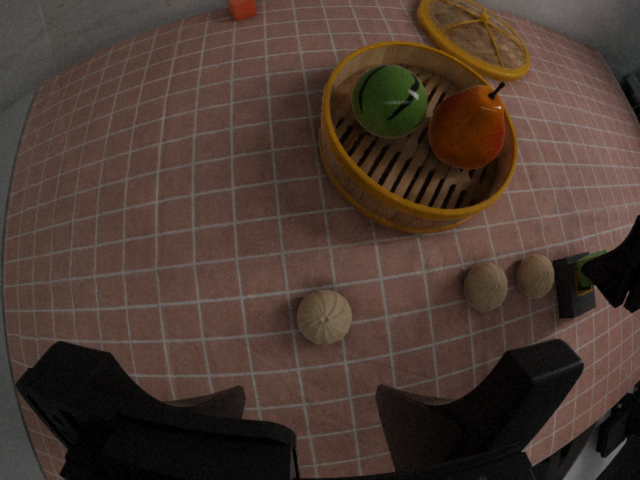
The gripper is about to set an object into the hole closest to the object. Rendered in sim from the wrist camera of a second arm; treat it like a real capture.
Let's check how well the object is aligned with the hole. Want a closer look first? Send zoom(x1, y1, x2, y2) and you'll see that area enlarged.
zoom(510, 210, 610, 310)
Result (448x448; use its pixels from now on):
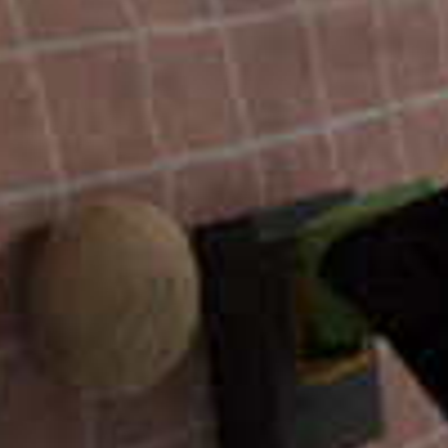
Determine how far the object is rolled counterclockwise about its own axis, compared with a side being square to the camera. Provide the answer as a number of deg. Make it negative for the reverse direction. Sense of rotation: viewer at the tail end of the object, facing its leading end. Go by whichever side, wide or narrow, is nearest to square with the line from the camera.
12
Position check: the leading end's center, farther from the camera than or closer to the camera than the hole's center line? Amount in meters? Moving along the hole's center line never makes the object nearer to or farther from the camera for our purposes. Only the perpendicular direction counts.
Can't tell exactly from this view: somewhere between 0.0100 m closer and 0.0010 m farther. I'd look again from closer, or from another side.
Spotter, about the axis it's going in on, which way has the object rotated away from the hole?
Counterclockwise
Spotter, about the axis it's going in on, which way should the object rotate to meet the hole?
Clockwise
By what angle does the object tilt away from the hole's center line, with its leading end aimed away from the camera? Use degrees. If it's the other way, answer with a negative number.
0
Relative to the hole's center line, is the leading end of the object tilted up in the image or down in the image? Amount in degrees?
1° down
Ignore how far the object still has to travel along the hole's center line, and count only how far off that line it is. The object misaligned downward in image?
No
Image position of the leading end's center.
(336, 270)
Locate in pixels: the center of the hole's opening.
(328, 308)
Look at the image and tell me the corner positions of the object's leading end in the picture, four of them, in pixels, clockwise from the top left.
(293, 230), (350, 197), (375, 308), (319, 346)
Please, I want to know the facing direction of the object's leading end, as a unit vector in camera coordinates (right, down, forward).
[-0.03, 0.20, 0.98]
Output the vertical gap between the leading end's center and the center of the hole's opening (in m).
0.0075
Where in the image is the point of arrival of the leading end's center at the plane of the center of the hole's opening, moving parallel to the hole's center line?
(318, 273)
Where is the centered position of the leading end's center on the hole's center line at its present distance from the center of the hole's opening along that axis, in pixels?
(346, 305)
